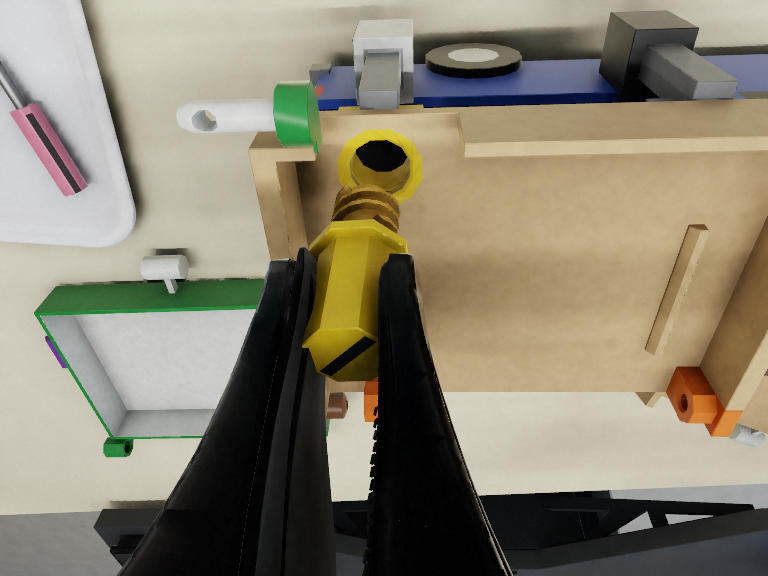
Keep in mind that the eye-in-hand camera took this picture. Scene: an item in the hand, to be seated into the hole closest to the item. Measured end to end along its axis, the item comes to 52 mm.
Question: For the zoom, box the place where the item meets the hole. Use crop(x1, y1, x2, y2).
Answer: crop(200, 70, 600, 470)
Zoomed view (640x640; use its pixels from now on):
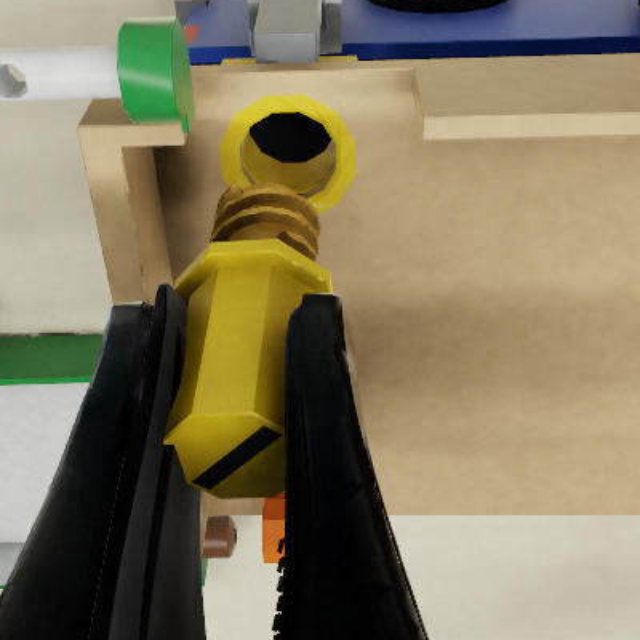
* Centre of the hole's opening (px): (287,160)
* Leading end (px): (268,214)
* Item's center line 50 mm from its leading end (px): (237,446)
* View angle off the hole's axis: 26 degrees
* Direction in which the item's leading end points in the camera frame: [0.06, -0.73, 0.68]
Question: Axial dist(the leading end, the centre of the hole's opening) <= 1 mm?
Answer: No
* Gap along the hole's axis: 26.5 mm
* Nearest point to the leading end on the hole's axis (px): (281,227)
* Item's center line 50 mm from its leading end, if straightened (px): (245,405)
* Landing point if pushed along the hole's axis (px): (276,149)
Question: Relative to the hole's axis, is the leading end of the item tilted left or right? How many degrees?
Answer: Right, 1 degree
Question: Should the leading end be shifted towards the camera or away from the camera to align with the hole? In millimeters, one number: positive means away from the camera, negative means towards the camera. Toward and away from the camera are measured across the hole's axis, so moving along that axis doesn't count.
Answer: +2.2
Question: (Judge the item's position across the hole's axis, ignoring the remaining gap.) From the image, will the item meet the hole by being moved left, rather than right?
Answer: No
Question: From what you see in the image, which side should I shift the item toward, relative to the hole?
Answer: The right
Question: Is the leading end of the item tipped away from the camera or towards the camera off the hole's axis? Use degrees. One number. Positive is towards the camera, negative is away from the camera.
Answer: +9
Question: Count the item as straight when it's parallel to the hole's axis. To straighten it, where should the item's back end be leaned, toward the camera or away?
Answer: It should be leaned toward the camera.
